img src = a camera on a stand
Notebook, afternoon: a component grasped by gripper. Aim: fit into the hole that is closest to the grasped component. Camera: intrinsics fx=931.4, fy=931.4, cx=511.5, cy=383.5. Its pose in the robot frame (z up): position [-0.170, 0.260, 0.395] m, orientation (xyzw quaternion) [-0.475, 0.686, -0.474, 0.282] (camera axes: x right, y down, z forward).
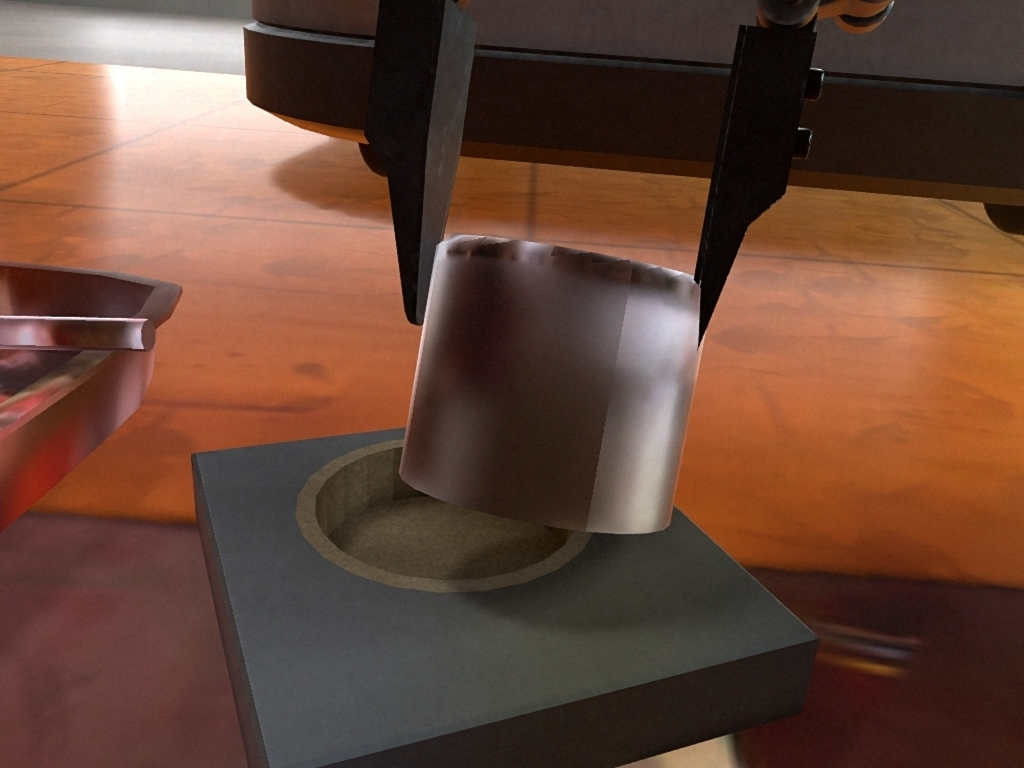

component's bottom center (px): (533, 494)
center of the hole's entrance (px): (447, 503)
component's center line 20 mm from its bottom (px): (552, 393)
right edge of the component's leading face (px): (668, 518)
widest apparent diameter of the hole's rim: 263 px
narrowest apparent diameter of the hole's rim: 136 px
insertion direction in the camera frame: [-0.06, 0.92, 0.39]
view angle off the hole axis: 59°
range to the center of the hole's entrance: 19.6 cm
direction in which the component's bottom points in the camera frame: [-0.18, 0.98, 0.07]
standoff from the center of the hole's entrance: 9.3 mm
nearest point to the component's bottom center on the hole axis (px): (449, 464)
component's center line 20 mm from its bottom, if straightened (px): (541, 401)

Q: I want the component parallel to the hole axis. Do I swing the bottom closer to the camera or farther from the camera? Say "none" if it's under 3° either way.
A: farther

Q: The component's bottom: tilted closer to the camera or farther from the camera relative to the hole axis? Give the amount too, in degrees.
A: 19° closer

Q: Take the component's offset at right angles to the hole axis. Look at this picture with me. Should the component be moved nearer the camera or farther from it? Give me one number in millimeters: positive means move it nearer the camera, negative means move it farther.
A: -10.5 mm

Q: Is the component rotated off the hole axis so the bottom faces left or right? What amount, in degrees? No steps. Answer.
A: 6° left

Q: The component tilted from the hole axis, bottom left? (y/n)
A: yes

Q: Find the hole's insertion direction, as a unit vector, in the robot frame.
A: [0.00, 0.00, -1.00]

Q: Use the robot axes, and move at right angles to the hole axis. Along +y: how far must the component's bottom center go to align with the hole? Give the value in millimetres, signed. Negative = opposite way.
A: +11.6

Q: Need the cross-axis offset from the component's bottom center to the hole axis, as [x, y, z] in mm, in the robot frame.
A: [16.5, 11.6, 0.0]

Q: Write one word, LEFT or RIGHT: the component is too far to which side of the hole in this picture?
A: RIGHT
